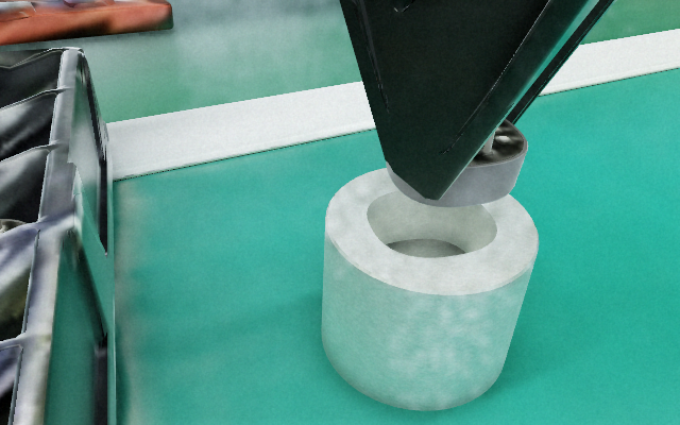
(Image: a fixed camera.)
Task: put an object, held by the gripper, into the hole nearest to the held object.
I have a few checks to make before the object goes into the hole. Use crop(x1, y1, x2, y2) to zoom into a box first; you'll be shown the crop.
crop(360, 110, 640, 390)
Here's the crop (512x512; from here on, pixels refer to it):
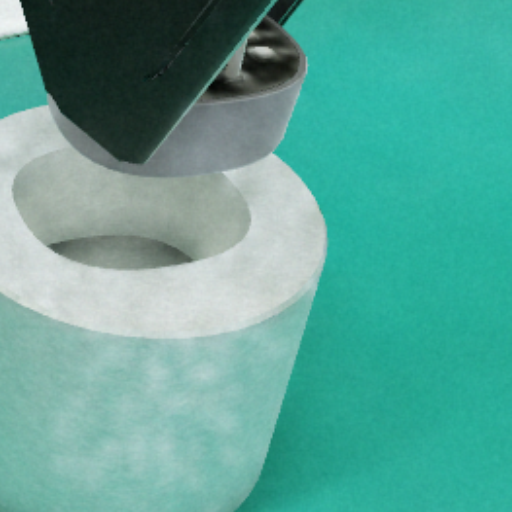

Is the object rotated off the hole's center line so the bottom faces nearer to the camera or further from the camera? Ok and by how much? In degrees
1° further

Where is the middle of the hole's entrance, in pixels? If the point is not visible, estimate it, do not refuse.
(130, 200)

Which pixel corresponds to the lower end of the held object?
(162, 120)

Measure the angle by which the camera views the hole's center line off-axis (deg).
54

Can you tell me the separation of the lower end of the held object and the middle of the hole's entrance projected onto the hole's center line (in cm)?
1.2

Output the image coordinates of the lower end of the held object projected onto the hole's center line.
(143, 119)

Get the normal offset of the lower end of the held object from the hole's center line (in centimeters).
0.2
